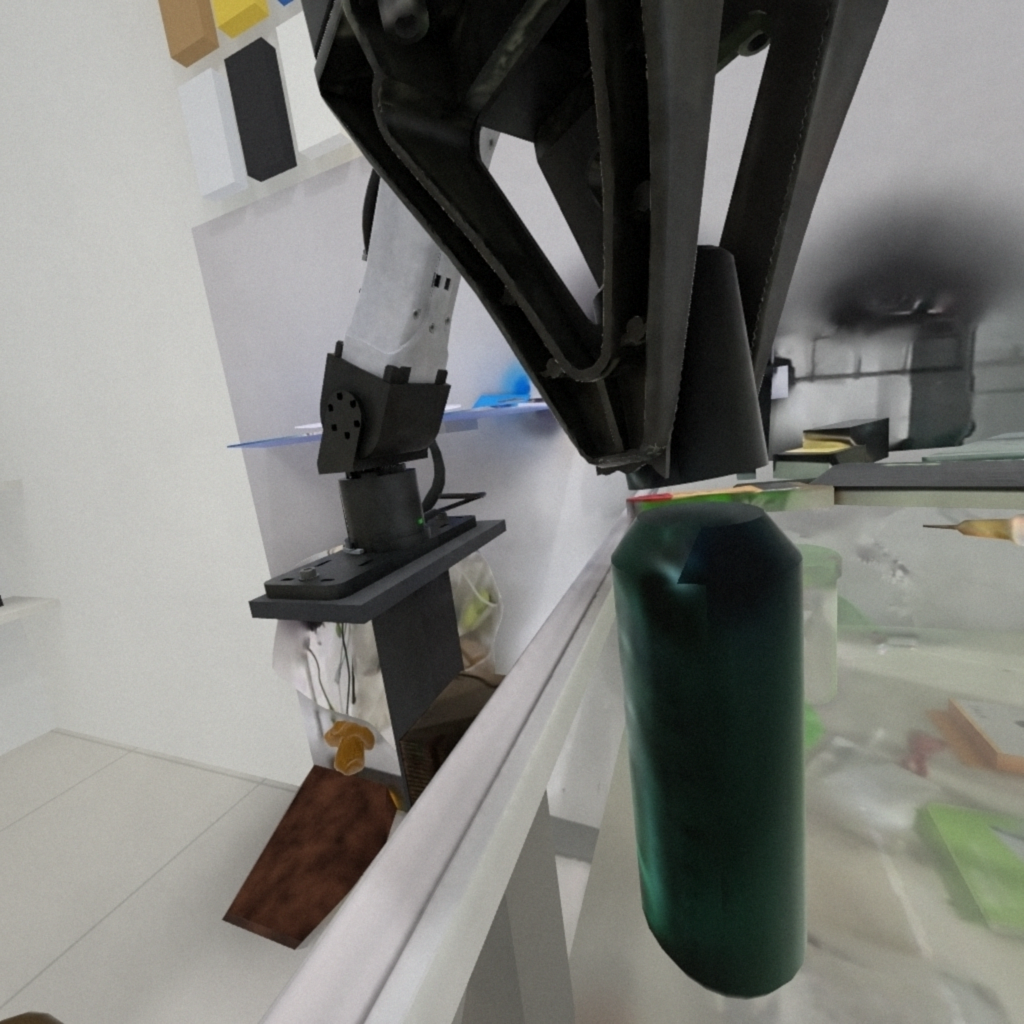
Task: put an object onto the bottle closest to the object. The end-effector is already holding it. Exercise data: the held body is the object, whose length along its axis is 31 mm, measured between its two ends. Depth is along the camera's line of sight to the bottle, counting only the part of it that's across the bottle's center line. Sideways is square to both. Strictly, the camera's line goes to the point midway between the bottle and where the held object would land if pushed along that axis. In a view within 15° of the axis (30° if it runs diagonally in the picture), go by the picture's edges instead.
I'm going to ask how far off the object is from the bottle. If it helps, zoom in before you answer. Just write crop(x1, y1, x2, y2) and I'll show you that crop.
crop(580, 310, 870, 600)
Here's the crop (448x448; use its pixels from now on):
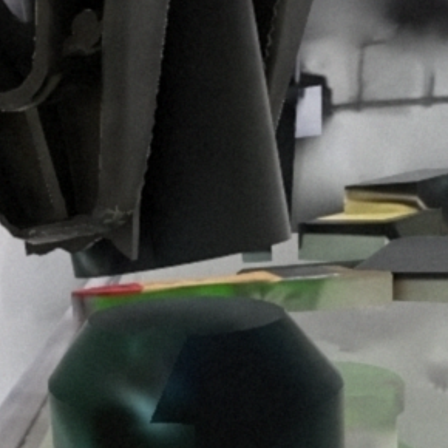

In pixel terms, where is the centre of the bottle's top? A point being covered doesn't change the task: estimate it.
(181, 313)

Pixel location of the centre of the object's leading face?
(177, 257)

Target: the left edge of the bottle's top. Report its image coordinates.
(80, 318)

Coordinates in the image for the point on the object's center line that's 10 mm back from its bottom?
(159, 161)

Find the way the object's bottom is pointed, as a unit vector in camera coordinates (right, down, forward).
[0.21, 0.98, 0.07]

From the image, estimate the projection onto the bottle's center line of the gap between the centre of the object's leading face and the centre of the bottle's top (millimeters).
6

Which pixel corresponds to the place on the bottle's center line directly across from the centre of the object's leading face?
(178, 258)

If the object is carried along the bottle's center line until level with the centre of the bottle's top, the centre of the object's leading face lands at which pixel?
(180, 312)

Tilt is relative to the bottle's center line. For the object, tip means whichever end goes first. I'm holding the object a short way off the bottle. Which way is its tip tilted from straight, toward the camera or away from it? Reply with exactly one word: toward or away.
toward

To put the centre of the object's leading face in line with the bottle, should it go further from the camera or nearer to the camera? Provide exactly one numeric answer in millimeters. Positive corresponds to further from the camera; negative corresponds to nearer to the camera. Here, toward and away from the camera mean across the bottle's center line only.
-1

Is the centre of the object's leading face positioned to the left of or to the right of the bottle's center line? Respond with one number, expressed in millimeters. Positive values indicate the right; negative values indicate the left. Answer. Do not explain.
0
